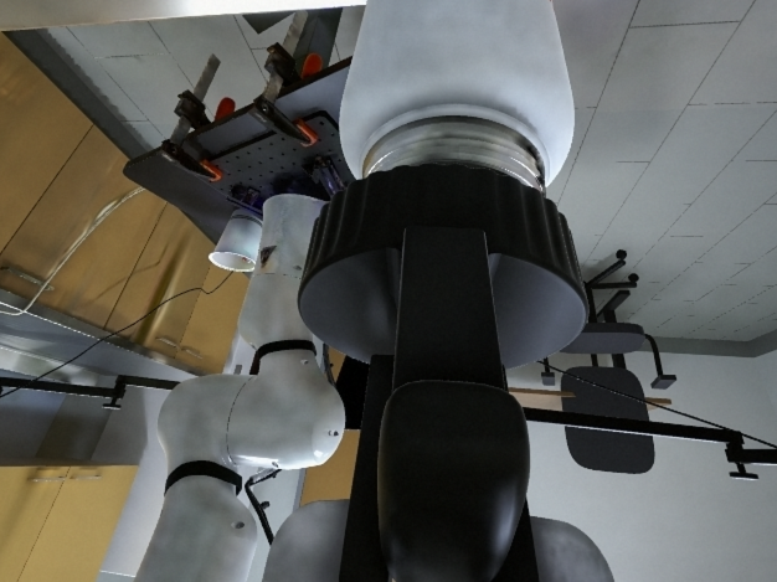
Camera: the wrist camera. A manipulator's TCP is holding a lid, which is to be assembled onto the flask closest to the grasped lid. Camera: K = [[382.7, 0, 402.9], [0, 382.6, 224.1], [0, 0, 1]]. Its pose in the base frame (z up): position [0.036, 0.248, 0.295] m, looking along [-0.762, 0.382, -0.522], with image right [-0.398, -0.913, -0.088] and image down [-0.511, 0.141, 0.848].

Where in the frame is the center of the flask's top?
x=449, y=218

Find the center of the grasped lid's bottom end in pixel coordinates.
x=437, y=254

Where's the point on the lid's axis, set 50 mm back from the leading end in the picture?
x=430, y=462

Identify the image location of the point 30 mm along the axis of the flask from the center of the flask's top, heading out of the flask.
x=447, y=300

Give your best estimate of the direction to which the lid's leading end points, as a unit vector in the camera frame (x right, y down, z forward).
[0.09, -0.76, 0.64]

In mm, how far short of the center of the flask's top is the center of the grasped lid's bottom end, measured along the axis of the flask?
22.8 mm

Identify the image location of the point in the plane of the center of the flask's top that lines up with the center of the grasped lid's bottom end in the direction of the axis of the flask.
x=440, y=188

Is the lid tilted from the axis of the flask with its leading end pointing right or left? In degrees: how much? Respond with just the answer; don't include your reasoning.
Left, 1°

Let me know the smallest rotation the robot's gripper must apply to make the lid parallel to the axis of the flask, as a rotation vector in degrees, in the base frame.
[-3, -8, 0]

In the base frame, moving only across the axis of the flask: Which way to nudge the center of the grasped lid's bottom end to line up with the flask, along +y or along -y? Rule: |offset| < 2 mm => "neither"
+y

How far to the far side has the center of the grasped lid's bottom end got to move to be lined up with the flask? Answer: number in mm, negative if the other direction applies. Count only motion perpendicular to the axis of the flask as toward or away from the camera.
16.8

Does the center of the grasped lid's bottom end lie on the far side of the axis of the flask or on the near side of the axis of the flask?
Near side

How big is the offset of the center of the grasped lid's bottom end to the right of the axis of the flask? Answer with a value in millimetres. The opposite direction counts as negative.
-3.2

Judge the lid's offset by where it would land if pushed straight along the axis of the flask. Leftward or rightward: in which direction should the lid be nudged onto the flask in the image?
Rightward

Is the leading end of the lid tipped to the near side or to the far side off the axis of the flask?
Far side

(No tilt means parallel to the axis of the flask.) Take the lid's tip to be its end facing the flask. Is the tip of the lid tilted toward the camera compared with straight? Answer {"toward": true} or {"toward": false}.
{"toward": false}

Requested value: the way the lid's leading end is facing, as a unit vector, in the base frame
[-0.13, 0.06, -0.99]
